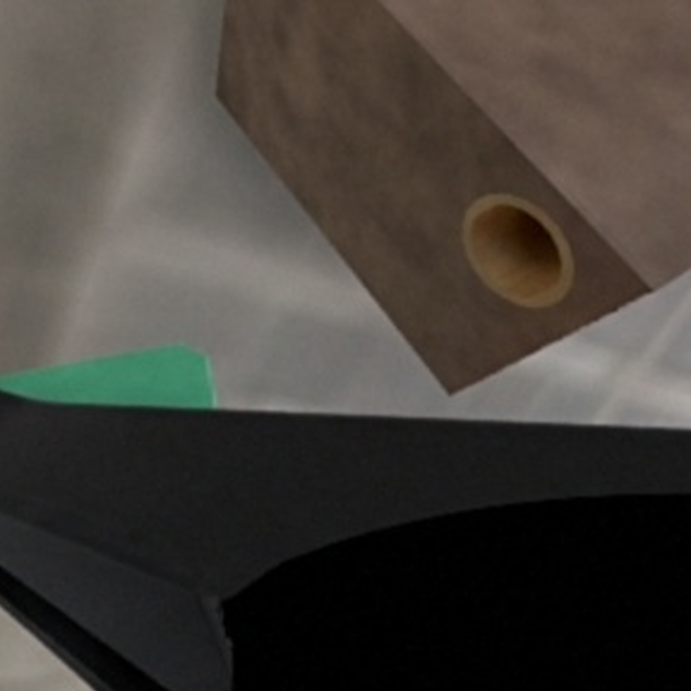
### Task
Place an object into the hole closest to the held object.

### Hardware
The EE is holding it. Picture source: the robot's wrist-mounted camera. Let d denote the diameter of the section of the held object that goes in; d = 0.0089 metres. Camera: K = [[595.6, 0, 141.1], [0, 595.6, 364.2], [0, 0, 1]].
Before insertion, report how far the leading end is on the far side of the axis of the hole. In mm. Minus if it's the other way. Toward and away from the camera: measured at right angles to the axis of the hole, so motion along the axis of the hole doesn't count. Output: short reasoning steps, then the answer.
Leading end at [210, 381], hole at [513, 252]
Gap along the axis ≈ 30.8 mm
Pushed straight in, it lands at [463, 230]
Its miss has a component of 28.4 px away from the camera
Scale that way ≈ 7.09 px/mm
Offset = 28.4 / 7.09 = 4.0 mm
Answer: 4.0
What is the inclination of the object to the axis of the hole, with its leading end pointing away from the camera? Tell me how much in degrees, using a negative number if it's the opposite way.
-16
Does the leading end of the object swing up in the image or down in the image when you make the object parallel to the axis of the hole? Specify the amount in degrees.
up, 21°
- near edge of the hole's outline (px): [550, 232]
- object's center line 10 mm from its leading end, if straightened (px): [122, 433]
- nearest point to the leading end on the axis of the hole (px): [242, 416]
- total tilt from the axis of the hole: 26°
